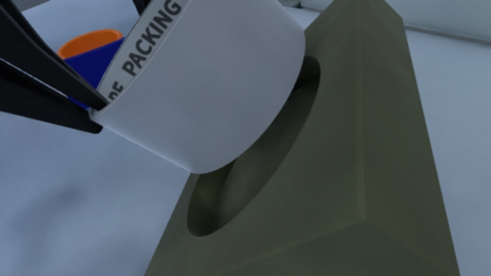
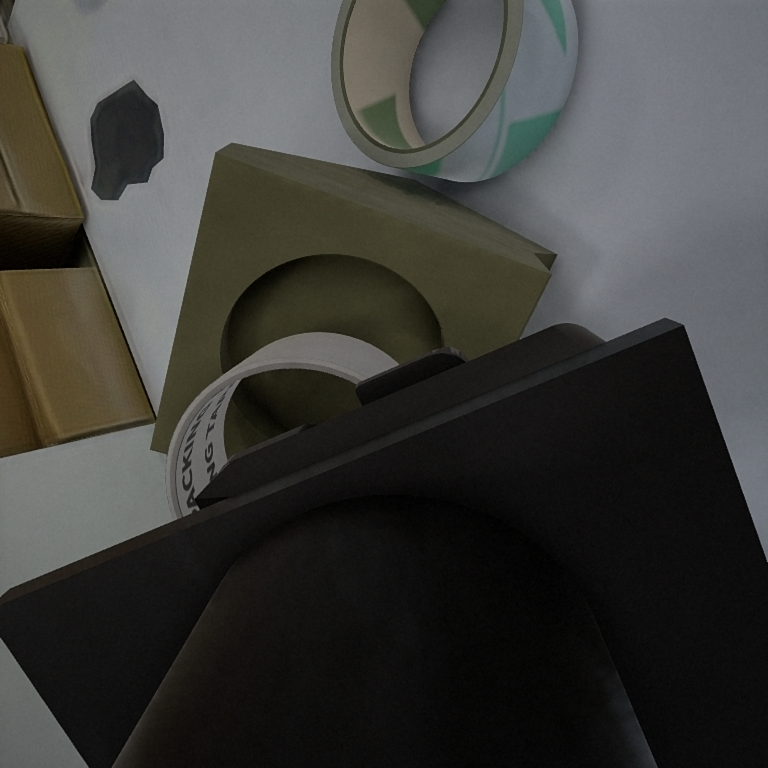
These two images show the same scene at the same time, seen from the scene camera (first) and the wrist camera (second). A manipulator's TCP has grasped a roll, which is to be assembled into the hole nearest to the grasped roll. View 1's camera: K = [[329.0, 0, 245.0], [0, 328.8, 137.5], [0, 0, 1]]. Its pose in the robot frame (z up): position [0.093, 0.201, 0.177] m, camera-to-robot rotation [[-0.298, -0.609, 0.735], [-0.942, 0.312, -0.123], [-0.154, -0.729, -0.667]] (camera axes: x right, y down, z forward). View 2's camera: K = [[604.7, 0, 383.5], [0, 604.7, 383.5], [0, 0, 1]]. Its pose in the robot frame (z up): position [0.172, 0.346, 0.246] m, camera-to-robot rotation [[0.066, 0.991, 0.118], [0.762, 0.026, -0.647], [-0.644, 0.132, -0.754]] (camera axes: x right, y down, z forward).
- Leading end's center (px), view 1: (233,92)
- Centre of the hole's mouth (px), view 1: (245,140)
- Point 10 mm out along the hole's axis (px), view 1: (226,127)
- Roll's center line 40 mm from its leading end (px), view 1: (160,37)
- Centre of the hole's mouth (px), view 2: (334,364)
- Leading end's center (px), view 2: (323,441)
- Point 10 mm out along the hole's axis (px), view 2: (332,376)
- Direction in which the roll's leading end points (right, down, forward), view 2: [0.06, -0.24, 0.97]
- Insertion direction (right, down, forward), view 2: [-0.03, -0.47, 0.88]
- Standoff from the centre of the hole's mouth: 11.5 mm
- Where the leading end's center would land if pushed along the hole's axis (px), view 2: (324,424)
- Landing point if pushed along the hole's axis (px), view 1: (253,106)
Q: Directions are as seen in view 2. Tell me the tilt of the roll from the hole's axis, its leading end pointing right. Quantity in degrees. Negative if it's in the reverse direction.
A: 7
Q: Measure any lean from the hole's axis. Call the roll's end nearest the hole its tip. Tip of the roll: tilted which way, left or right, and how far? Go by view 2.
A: 7° to the right
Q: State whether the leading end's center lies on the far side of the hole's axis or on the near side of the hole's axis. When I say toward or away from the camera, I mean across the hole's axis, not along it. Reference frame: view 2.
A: Far side
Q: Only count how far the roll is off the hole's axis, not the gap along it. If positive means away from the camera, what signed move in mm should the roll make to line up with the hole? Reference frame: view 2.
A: -26.9 mm
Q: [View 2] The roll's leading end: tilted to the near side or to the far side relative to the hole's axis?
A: Far side
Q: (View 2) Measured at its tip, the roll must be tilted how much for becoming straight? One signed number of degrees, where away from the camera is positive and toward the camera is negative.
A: -13°
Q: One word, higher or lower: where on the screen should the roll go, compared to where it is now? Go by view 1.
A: lower
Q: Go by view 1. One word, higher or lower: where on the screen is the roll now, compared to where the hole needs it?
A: higher
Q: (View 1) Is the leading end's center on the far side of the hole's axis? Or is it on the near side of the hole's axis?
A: Far side
